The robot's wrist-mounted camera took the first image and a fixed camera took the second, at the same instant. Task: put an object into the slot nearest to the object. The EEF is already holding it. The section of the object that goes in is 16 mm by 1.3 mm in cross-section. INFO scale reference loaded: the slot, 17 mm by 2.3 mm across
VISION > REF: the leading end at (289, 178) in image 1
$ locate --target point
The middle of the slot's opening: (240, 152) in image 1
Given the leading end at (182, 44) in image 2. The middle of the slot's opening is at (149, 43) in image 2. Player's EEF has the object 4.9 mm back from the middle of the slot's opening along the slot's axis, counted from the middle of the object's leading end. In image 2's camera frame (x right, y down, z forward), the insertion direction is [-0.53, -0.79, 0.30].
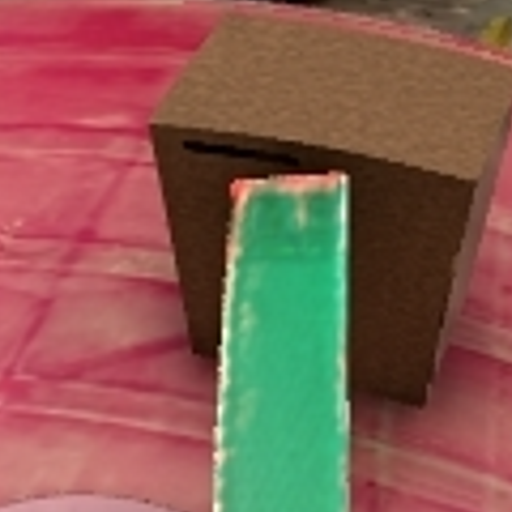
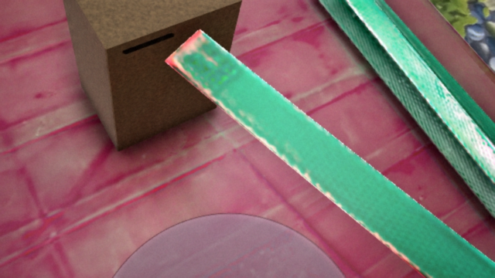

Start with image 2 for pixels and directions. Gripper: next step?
Swing the object's tail end 17.4 degrees left and 5.0 degrees to the near side, pivoting on its leading end. Roll it 6.6 degrees clockwise, as seen from its tail end. Move the object 8.2 mm left and 2.5 mm to the near side. Then push it straight in.
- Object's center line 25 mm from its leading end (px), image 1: (292, 291)
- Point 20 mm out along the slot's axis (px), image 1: (193, 235)
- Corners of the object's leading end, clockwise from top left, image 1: (234, 181), (343, 173), (344, 177), (235, 185)
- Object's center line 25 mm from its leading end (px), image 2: (246, 94)
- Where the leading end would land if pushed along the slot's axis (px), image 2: (174, 32)
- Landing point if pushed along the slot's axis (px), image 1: (299, 159)
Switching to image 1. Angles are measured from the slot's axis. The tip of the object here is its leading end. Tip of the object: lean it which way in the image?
Right
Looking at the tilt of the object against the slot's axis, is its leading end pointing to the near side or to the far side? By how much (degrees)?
Far side, 8.0 degrees
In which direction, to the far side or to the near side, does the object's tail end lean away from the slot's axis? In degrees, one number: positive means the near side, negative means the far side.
8.0
